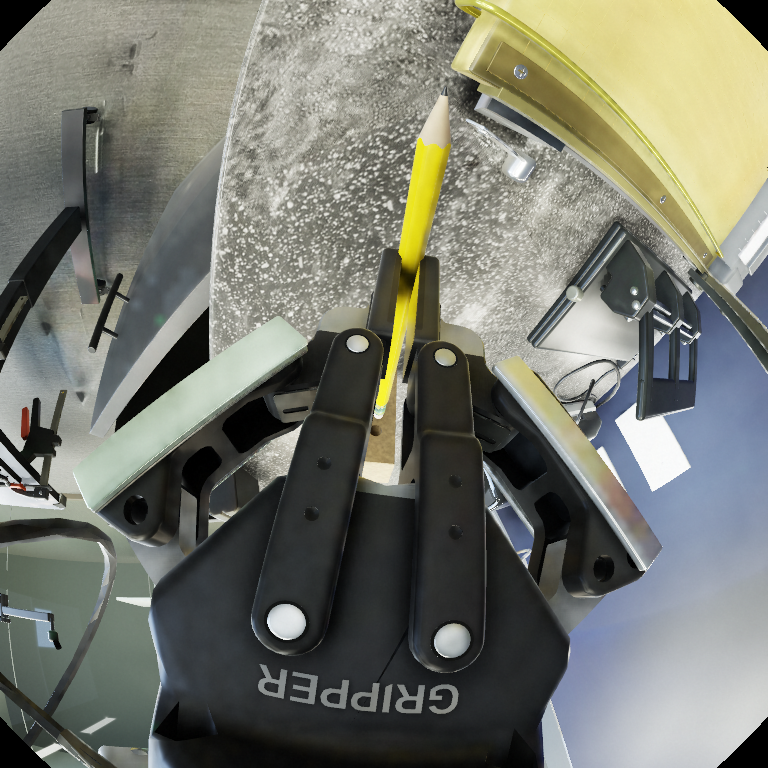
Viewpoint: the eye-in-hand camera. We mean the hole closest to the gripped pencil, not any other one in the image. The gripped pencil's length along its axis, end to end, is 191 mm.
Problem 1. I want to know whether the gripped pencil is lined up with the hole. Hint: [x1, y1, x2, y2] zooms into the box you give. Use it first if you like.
[330, 360, 430, 460]
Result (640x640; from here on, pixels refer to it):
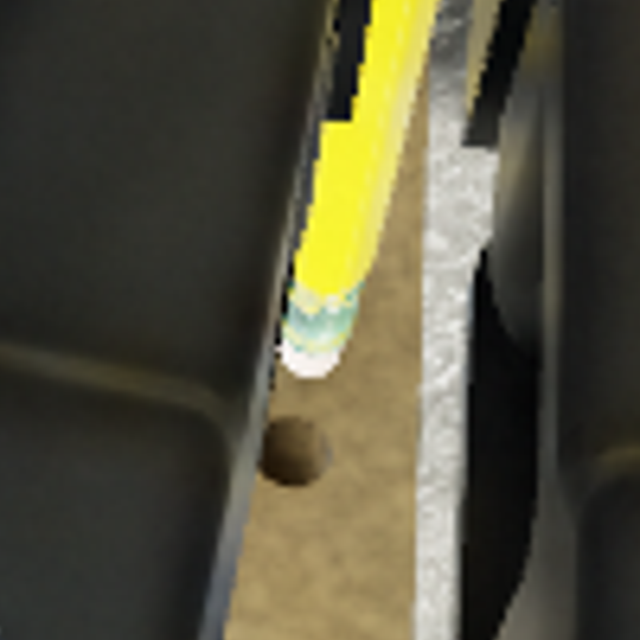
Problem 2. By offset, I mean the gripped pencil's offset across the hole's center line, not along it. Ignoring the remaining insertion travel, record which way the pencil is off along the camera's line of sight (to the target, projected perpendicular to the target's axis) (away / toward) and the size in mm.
Toward, 3 mm
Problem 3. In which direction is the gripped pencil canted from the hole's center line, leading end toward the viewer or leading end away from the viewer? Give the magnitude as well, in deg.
away, 11°
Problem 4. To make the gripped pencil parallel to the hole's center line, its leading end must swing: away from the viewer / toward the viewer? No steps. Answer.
toward
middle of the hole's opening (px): [292, 452]
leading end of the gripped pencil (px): [309, 350]
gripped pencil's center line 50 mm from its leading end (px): [354, 130]
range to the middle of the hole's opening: 25.0 cm
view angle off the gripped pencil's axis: 21°
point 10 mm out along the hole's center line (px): [301, 407]
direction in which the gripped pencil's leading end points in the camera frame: [-0.09, 0.43, 0.90]
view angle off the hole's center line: 30°
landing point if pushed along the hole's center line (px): [284, 475]
